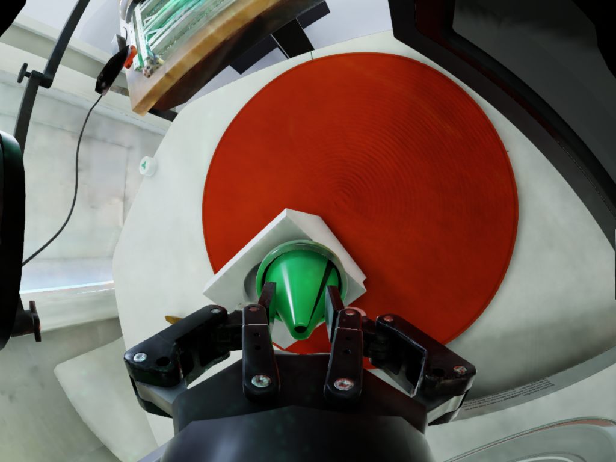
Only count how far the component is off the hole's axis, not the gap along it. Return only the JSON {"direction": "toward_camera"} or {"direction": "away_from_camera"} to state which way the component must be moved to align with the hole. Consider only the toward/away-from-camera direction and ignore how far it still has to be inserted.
{"direction": "away_from_camera"}
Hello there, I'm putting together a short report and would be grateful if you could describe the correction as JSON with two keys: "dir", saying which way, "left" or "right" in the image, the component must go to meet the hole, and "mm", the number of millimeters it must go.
{"dir": "left", "mm": 14.4}
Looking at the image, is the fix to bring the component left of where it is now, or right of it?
The fix is to bring it left.
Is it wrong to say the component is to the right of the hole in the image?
No
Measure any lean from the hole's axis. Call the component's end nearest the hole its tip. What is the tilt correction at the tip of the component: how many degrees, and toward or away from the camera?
12° toward the camera
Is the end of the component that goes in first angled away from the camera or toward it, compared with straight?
away
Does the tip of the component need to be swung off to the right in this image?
No.
